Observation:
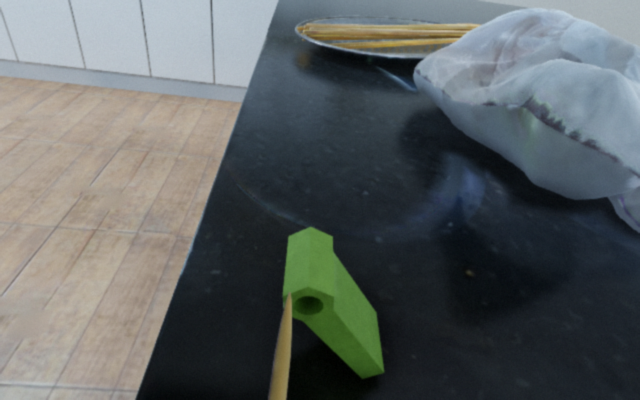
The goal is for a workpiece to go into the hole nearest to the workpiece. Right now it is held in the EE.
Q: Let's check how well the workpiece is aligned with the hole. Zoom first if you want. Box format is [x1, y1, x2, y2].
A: [230, 250, 350, 370]
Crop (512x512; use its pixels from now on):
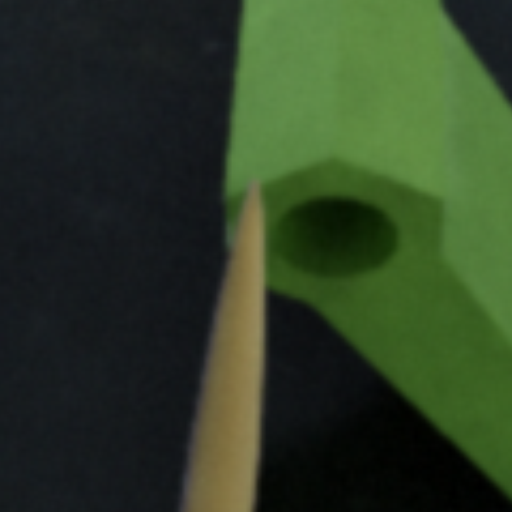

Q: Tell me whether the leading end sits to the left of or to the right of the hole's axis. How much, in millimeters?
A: 6.2 mm left

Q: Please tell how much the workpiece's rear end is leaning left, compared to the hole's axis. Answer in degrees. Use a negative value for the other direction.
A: 0

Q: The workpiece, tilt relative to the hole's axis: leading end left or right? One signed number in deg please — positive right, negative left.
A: 0

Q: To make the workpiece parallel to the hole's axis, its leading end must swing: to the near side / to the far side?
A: Near side

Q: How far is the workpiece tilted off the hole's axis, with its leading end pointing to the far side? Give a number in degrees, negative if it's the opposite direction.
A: +6

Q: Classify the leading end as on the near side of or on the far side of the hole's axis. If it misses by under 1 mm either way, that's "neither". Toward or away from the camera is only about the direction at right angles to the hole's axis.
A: Near side
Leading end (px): [255, 182]
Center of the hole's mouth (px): [335, 238]
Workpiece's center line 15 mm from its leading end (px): [237, 352]
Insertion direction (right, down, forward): [0.00, -0.60, 0.80]
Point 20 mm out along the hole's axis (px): [327, 489]
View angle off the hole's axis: 53 deg
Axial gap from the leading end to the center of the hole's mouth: 1.4 mm
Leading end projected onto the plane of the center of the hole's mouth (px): [256, 166]
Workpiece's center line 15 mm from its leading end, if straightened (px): [239, 368]
